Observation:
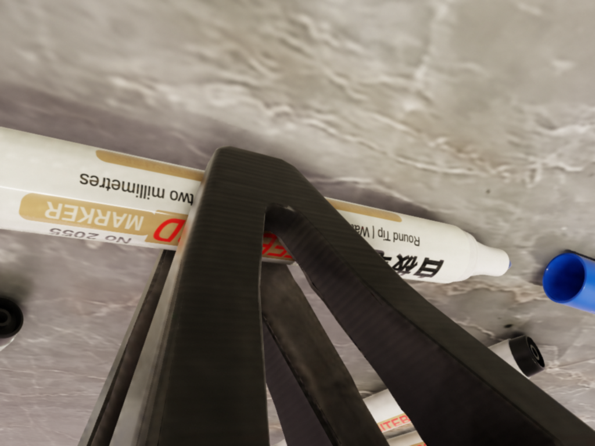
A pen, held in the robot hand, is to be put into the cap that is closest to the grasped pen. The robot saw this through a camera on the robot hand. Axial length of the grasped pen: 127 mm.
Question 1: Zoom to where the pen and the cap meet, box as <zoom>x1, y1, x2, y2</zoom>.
<zoom>345, 130, 595, 380</zoom>
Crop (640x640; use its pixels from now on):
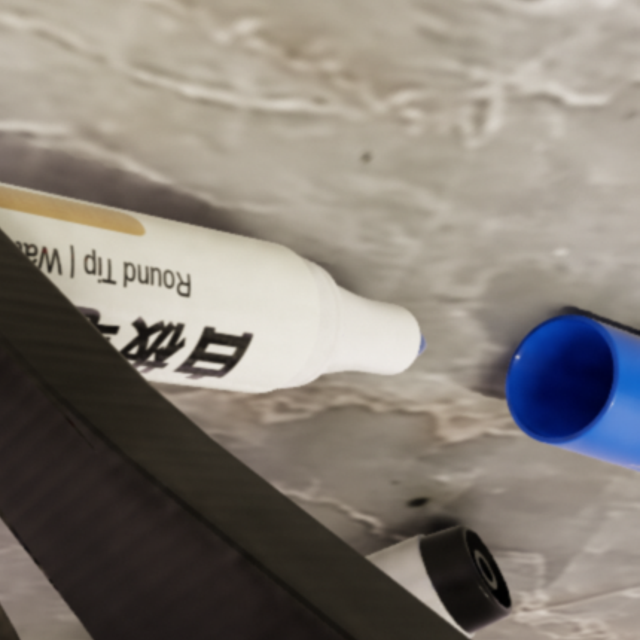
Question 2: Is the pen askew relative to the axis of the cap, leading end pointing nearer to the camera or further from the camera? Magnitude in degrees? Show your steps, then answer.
If it were straight, the pen would be seen about 47° from end-on
It's seen about 35° from end-on
Its tail end leans 47 - 35 = 12° nearer to the camera, so its leading end points further from the camera
Final answer: further, 12°
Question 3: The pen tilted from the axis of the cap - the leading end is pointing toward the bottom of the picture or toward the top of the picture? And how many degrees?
up, 5°
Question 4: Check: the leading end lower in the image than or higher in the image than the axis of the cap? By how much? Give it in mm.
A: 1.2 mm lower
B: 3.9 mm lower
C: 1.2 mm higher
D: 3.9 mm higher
A
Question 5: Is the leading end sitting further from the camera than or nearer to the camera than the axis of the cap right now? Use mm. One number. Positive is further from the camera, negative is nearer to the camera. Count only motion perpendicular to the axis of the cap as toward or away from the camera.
-1.6
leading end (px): (421, 345)
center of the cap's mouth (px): (559, 378)
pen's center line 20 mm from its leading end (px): (286, 322)
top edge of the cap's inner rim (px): (579, 323)
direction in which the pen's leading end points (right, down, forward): [0.83, 0.15, 0.53]
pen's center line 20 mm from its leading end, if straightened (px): (261, 292)
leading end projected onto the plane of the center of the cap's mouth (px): (567, 393)
